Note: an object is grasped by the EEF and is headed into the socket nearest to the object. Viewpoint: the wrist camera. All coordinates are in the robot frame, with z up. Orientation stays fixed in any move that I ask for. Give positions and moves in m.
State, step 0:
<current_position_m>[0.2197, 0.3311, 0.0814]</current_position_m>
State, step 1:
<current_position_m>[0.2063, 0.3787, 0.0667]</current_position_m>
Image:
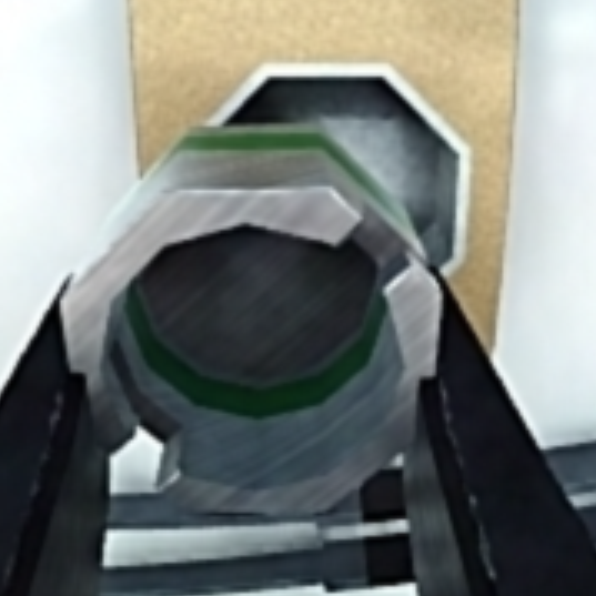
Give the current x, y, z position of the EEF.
[0.2063, 0.3787, 0.0667]
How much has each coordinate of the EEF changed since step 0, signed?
[-0.0134, 0.0476, -0.0147]
